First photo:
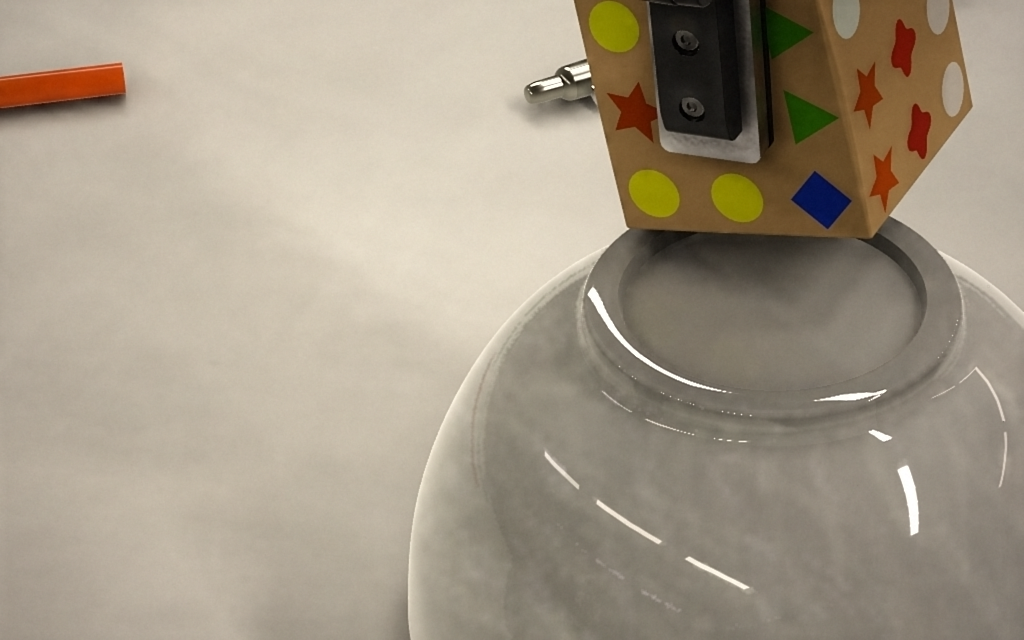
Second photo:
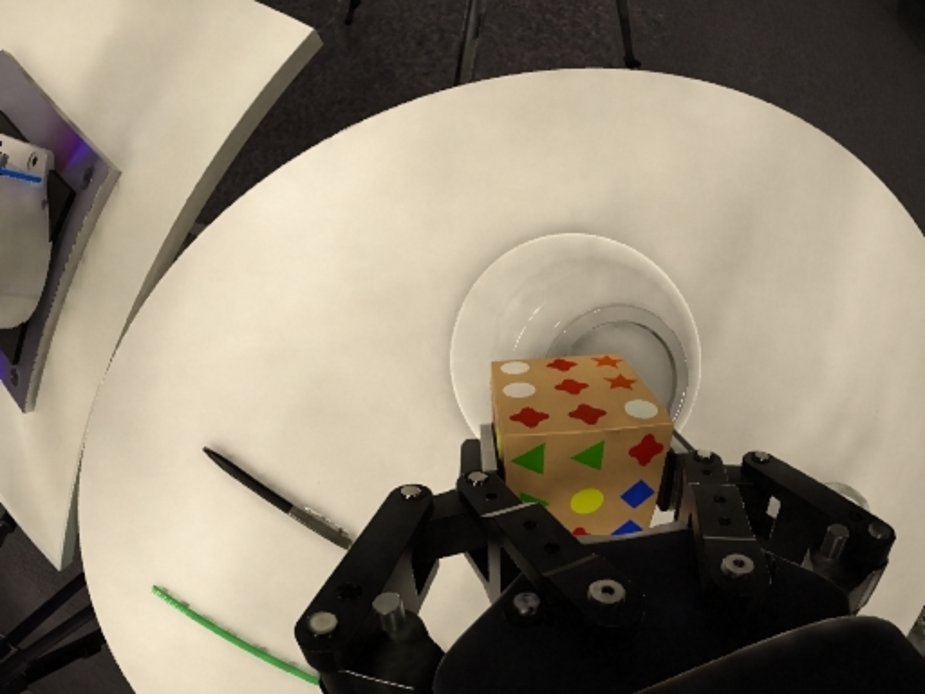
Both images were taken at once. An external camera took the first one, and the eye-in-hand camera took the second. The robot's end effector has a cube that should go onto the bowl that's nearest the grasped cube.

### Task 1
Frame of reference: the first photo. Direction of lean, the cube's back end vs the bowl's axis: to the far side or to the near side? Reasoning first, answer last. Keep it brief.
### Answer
If it were straight, the cube would be seen about 55° from end-on
It's seen about 63° from end-on
Its back end leans 63 - 55 = 8° to the far side, so its leading end points to the near side
So: Far side
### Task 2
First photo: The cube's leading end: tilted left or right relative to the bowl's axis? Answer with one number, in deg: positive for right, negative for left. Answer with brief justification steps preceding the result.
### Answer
Leading end at [803, 170]
30 mm back along its center line: [772, 37]
If it were straight, that would be at [806, 44]
The difference has a component of 34.0 px left
At about 5.13 px/mm, that's 34.0 / 5.13 = 6.6 mm
Its back end leans asin(6.6 / 30) = 13° that way, so its leading end points right
So: 13
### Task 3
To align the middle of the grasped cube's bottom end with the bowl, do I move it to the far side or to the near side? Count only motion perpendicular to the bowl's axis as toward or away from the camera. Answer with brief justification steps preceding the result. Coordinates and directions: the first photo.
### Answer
The first photo: leading end at [803, 170], bowl at [771, 308]
The second photo: leading end at [554, 414], bowl at [617, 386]
Let g be the gap along the axis, d the offset away from the first photo's camera, and s the offset to the right in the first photo
s ≈ 5.7 mm
In the first photo it looks 27.6 mm out along the axis: 0.8 g + 0.6 d = 27.6
In the second photo it looks 23.9 mm across the axis (down is positive): 0.84 d - 0.55 s = 23.9
Solving: g = 10.4 mm, d = 32.2 mm
So: Near side
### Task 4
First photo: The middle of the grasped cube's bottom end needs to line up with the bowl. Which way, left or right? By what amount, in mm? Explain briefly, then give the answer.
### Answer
Leading end at [803, 170], bowl at [771, 308]
Gap along the axis ≈ 10.4 mm
Pushed straight on, it lands at [802, 213]
Its miss has a component of 28.6 px right
Scale that way ≈ 5.06 px/mm
Offset = 28.6 / 5.06 = 5.7 mm
So: 5.7 mm left
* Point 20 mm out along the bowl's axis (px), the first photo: [773, 224]
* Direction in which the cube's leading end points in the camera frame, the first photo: [0.24, 0.85, 0.47]
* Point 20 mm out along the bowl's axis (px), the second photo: [633, 396]
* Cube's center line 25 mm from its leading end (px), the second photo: [567, 448]
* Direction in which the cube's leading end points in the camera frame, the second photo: [0.00, -0.38, 0.93]
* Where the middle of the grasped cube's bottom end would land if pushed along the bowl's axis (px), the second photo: [549, 407]
